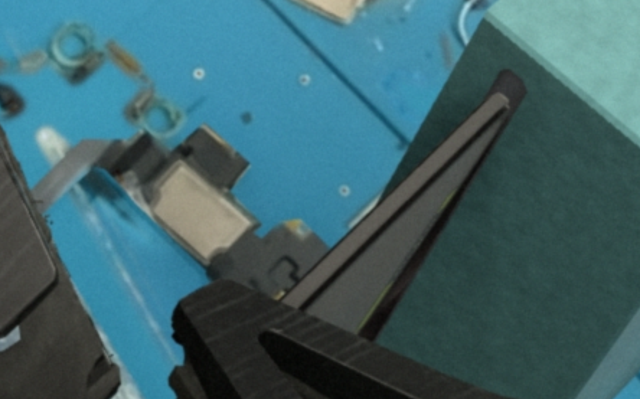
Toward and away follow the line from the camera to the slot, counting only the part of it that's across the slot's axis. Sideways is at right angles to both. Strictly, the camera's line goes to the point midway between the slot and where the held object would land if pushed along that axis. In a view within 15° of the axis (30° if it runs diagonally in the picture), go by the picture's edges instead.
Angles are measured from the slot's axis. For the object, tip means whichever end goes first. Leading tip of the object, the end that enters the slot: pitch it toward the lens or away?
Toward the lens

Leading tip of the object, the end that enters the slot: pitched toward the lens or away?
Away

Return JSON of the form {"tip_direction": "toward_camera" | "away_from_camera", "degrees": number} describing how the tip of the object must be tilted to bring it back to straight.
{"tip_direction": "toward_camera", "degrees": 15}

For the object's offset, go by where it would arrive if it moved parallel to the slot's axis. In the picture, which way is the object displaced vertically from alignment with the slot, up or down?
Up

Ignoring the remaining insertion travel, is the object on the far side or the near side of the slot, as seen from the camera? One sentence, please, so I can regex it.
It is on the near side.
